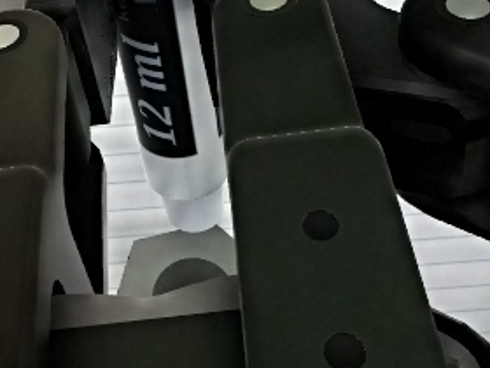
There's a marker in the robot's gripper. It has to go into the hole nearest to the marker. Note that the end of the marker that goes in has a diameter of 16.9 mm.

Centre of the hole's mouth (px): (193, 296)
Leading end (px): (195, 208)
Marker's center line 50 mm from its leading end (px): (160, 11)
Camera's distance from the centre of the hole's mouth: 17.4 cm
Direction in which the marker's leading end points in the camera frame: [0.15, 0.78, 0.61]
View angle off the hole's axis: 23 deg
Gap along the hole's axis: 20.8 mm
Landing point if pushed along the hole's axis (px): (193, 253)

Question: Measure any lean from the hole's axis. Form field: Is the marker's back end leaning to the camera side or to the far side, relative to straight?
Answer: The back end leans 11° to the far side.

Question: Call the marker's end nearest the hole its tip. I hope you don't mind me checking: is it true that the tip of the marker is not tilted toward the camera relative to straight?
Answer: No

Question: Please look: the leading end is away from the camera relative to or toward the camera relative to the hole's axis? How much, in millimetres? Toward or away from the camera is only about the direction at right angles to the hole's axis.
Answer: Away, 10.0 mm

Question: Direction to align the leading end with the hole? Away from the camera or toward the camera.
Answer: Toward

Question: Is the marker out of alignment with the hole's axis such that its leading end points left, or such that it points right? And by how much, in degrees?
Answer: Right, 8 deg
